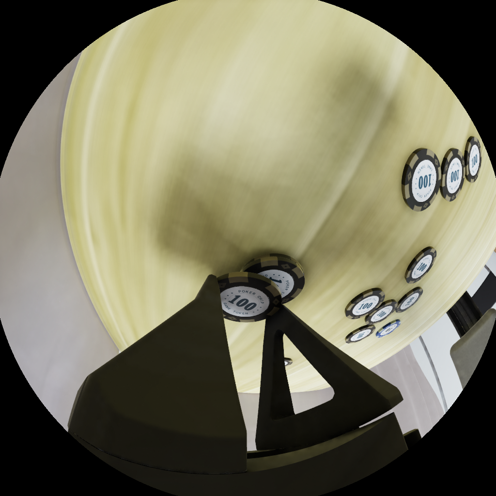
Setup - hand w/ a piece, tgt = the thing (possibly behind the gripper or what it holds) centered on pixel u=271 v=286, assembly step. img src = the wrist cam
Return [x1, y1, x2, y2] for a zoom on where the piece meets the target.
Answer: [160, 160, 340, 340]
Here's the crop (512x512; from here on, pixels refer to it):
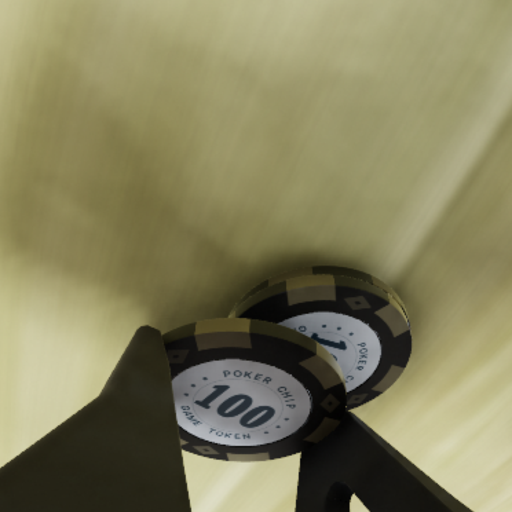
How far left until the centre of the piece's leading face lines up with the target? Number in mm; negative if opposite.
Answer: -15.6
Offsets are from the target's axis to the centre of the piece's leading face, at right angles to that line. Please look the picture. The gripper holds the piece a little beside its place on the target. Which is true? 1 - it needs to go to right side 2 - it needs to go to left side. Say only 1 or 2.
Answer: 1
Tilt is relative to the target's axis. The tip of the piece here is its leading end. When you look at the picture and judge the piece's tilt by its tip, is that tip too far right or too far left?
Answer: The tip is too far right.
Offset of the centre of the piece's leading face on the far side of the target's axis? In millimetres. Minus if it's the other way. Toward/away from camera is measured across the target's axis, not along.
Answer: -2.6
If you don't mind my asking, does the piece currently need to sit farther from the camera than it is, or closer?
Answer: farther
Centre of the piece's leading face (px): [238, 394]
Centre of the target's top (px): [316, 360]
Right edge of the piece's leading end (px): [345, 391]
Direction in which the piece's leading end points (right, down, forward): [0.04, -0.58, 0.81]
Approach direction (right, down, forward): [0.00, -0.58, 0.82]
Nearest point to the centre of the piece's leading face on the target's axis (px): [321, 398]
